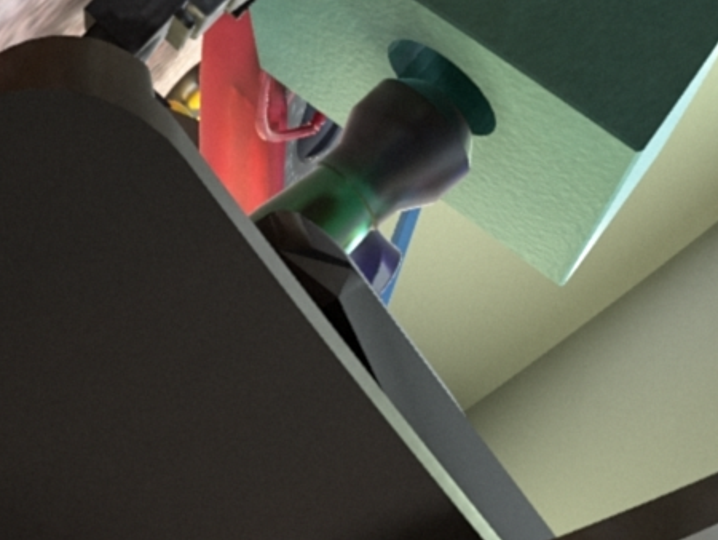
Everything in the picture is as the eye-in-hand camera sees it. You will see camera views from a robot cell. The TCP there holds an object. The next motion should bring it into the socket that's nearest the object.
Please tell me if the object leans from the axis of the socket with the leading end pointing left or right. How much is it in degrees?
Right, 8°
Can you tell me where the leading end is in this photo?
(440,114)
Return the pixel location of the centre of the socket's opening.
(440,88)
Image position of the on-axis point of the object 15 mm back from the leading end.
(369,176)
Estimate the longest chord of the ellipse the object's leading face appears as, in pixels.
104 px
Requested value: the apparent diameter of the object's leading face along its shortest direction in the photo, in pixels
39 px
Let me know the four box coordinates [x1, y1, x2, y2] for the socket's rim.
[387, 38, 496, 136]
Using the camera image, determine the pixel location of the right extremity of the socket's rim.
(492,133)
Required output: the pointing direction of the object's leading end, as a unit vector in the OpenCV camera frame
[0.73, -0.61, 0.31]
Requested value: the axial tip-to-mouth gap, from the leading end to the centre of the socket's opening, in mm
3.3 mm
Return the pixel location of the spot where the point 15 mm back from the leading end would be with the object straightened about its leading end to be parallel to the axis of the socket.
(379,186)
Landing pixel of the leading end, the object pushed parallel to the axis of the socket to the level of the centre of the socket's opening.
(453,99)
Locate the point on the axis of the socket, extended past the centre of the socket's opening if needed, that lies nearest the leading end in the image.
(428,103)
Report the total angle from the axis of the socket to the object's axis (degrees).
8°
